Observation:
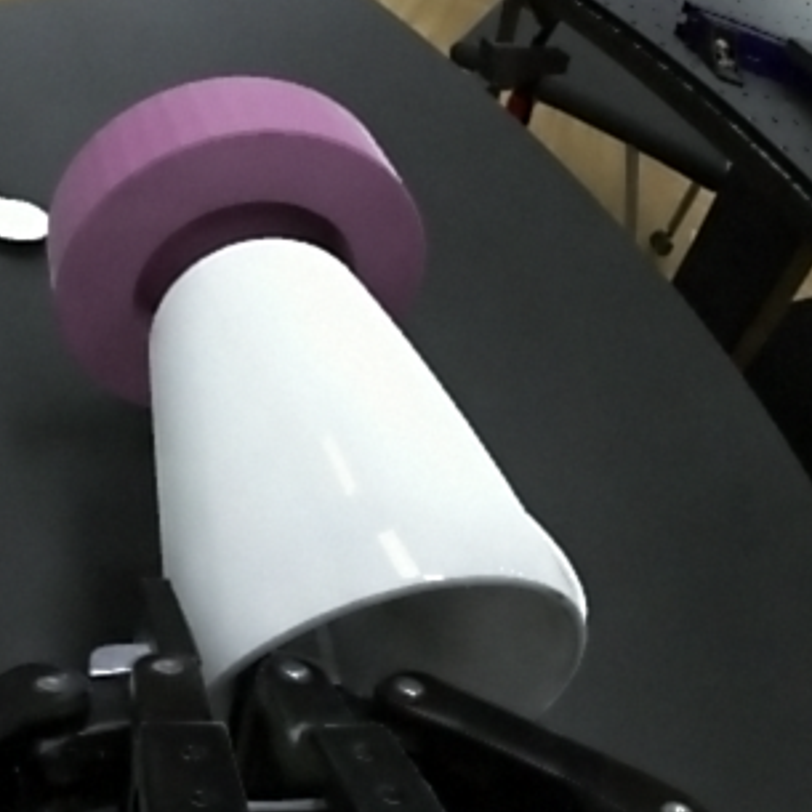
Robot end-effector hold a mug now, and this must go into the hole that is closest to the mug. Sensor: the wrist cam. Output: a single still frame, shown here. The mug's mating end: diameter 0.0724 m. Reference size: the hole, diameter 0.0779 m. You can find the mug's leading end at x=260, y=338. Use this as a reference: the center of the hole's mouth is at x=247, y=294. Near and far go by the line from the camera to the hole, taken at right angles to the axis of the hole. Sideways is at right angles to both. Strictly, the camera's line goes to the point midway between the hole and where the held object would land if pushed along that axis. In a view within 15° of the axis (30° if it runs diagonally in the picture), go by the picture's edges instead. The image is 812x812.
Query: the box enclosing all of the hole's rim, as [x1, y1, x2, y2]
[132, 201, 355, 372]

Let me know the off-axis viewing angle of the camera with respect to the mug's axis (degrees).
36

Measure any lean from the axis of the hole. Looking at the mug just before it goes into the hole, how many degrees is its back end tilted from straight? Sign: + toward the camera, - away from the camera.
+12°

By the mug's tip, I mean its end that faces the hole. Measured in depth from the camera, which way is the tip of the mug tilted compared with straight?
Away from the camera

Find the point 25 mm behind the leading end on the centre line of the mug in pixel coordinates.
x=280, y=388

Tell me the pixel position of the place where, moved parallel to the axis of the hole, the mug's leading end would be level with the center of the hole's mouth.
x=238, y=274

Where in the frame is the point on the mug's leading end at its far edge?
x=287, y=418

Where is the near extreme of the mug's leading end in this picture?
x=226, y=244

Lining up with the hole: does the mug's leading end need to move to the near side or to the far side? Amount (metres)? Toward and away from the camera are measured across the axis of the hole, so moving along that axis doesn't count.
0.0103 m to the far side

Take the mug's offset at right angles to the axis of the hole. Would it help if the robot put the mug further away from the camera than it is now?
Yes

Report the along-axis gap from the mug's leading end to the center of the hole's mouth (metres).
0.0294

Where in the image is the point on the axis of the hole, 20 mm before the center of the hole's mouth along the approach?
x=262, y=337
